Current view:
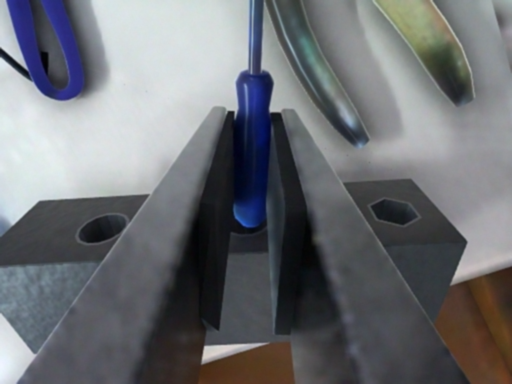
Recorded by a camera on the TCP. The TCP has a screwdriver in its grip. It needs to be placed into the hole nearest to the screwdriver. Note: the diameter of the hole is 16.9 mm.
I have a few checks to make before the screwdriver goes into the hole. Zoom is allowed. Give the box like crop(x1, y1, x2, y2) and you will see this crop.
crop(160, 100, 350, 290)
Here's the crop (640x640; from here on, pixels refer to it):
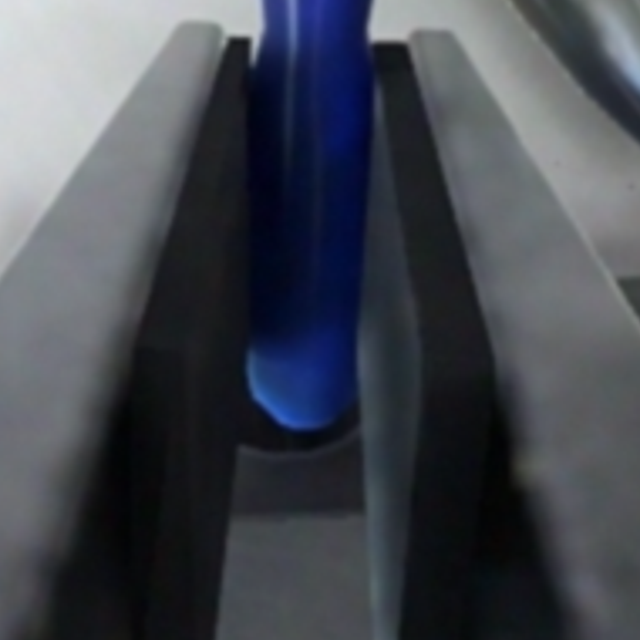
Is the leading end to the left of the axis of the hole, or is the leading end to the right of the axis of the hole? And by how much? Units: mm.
right, 1 mm
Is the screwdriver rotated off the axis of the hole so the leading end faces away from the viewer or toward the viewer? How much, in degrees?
away, 9.2°
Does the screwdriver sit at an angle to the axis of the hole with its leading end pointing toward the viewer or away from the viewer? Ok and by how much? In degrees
away, 9.2°
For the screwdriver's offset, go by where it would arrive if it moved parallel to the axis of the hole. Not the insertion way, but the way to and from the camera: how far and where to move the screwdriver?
5 mm farther from the camera
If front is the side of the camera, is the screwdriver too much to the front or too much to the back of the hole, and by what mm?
Too much to the front, 5 mm.
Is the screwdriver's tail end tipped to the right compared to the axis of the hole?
yes
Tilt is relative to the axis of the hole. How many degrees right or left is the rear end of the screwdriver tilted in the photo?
4.8° right.
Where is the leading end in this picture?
(304, 400)
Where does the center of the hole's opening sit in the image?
(292, 403)
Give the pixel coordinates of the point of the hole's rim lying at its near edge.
(296, 453)
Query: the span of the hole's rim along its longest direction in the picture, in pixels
154 px
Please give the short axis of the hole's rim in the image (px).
92 px
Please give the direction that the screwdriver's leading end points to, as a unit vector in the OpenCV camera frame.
[-0.03, 0.76, 0.65]
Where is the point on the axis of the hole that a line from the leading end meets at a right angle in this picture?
(289, 372)
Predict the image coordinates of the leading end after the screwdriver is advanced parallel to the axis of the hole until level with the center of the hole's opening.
(307, 431)
